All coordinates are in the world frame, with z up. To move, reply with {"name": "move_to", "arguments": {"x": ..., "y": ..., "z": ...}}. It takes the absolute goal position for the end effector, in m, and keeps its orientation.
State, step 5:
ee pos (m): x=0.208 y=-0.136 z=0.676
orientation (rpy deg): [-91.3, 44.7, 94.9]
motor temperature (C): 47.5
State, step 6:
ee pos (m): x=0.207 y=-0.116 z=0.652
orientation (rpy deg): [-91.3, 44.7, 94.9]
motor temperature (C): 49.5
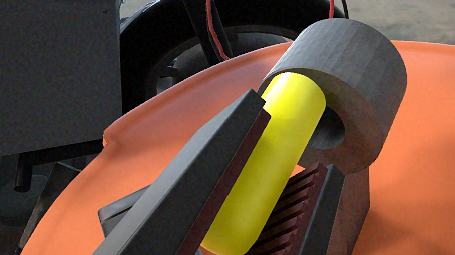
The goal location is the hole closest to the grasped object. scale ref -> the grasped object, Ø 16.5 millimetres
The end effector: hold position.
{"name": "move_to", "arguments": {"x": 0.207, "y": -0.116, "z": 0.652}}

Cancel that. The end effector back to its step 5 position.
{"name": "move_to", "arguments": {"x": 0.208, "y": -0.136, "z": 0.676}}
